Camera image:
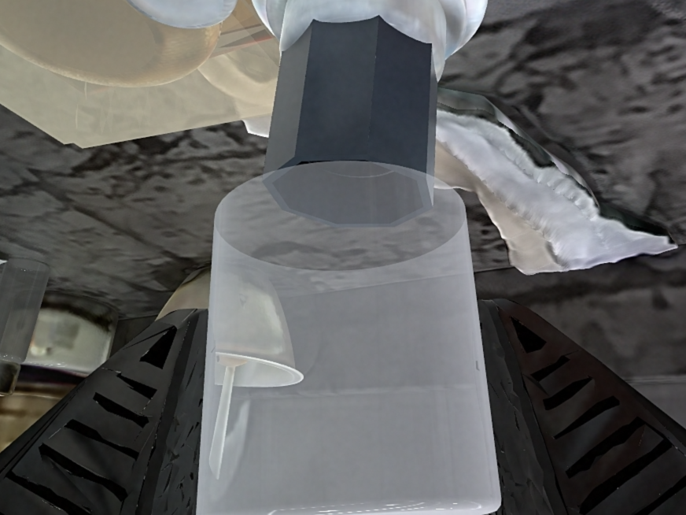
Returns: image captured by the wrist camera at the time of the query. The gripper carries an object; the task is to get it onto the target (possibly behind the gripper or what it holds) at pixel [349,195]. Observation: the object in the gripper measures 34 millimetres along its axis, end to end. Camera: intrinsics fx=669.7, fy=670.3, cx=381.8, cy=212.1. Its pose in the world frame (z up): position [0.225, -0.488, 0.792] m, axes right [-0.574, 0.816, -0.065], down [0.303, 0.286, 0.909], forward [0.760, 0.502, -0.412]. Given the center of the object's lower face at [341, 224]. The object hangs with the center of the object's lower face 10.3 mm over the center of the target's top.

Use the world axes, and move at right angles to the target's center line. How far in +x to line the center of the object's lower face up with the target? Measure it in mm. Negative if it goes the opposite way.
11
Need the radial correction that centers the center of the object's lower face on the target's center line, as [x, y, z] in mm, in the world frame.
[10.6, 6.9, 0.0]
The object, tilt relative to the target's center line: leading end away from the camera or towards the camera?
Away
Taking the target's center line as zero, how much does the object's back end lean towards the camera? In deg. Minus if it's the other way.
3
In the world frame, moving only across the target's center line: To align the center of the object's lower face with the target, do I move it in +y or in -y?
+y
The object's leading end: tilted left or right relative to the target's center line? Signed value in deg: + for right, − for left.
-7
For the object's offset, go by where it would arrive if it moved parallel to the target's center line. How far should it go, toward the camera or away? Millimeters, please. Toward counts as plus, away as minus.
-13 mm
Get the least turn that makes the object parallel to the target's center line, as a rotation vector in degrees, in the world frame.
[4, 6, 0]
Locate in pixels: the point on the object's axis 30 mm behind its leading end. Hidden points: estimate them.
[349, 478]
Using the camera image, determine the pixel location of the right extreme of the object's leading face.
[463, 223]
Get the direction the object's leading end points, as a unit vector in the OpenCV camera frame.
[-0.06, -0.89, 0.44]
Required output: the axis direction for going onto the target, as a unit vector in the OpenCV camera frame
[0.07, -0.91, 0.41]
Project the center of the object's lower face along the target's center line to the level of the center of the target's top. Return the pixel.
[348, 153]
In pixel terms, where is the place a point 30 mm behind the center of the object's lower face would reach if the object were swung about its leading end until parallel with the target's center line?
[316, 479]
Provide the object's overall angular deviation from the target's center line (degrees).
7 deg
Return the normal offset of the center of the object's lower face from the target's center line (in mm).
13 mm
